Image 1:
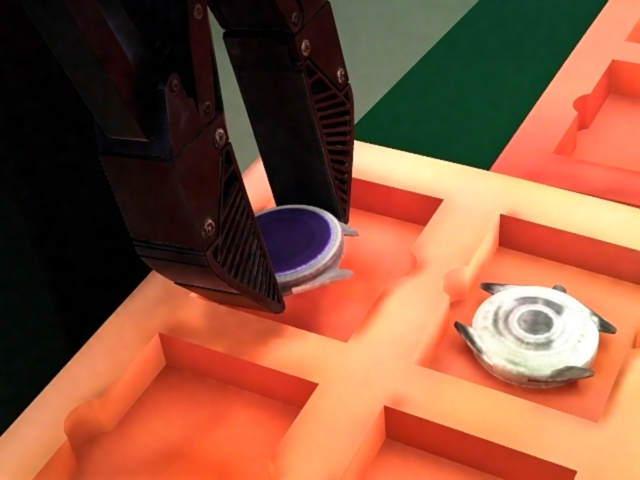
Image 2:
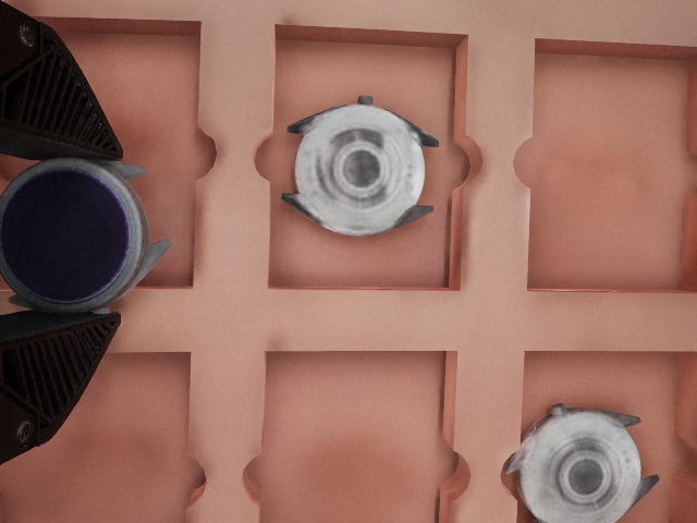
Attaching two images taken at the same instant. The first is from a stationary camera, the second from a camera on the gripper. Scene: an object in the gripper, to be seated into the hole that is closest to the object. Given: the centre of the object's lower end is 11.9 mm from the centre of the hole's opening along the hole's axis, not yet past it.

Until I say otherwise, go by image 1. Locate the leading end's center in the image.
(285, 263)

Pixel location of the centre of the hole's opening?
(322, 246)

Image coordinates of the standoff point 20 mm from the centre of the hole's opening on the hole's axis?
(318, 202)

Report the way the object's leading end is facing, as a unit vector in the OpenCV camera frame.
[0.18, 0.78, 0.60]

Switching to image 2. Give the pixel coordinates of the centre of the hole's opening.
(95, 154)

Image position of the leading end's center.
(80, 236)

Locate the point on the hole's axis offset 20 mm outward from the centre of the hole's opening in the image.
(74, 145)

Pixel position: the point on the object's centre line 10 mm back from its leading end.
(64, 235)

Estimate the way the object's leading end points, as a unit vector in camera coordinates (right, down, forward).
[0.05, -0.02, 1.00]

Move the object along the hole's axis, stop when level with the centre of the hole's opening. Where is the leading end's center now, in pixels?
(93, 236)

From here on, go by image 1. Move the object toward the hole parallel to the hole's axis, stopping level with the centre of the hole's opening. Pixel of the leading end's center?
(289, 289)

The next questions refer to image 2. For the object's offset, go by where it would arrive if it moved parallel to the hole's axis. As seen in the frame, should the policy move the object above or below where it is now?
Above

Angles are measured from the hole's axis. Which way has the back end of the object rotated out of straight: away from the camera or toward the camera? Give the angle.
Away from the camera, 7°

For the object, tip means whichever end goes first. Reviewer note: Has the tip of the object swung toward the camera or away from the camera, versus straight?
The tip has swung 7° toward the camera.
